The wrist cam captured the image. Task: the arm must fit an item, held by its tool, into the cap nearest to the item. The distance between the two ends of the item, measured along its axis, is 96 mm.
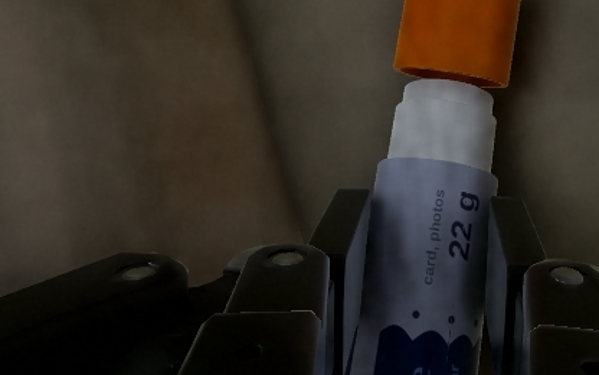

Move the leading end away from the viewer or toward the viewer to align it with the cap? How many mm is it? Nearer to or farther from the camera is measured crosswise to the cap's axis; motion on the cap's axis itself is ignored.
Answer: Unclear from this view: probably between 7 mm toward and 7 mm away. I'd look again from closer, or from another side.
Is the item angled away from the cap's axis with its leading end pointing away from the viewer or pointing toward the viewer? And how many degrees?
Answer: 15° away
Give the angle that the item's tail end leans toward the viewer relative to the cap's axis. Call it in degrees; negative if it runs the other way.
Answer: 15
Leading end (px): [448, 95]
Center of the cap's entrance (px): [450, 78]
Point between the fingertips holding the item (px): [427, 235]
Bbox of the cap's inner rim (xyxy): [399, 67, 501, 87]
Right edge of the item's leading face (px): [493, 101]
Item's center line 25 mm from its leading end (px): [433, 203]
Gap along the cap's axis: 4 mm
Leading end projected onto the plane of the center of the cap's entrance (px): [451, 78]
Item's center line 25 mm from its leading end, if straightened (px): [431, 204]
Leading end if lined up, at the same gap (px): [447, 95]
